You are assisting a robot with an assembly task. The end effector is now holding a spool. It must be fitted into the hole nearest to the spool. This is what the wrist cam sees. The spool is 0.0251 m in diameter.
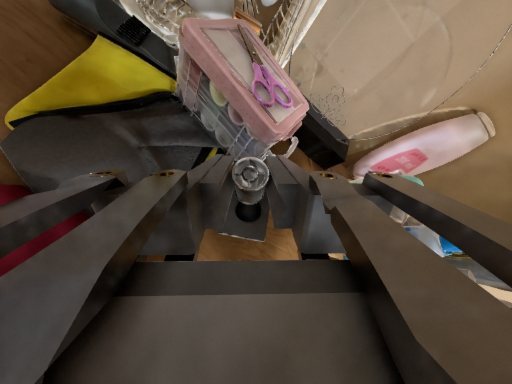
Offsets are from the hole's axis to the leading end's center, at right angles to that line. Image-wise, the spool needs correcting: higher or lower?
Lower
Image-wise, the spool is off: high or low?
High
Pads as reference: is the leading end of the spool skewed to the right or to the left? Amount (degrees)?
1° left
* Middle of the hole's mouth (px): [248, 207]
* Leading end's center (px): [249, 190]
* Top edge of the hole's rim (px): [248, 194]
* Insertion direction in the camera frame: [-0.05, 0.32, 0.95]
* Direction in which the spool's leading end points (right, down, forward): [-0.05, 0.33, 0.94]
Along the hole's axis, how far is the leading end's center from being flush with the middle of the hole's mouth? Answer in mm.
Unclear from nearly end-on: about 8 to 23 mm. A side view would help.
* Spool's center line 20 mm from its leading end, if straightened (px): [249, 181]
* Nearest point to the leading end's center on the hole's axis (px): [248, 204]
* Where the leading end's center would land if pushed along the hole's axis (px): [249, 195]
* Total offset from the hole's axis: 11.9 mm
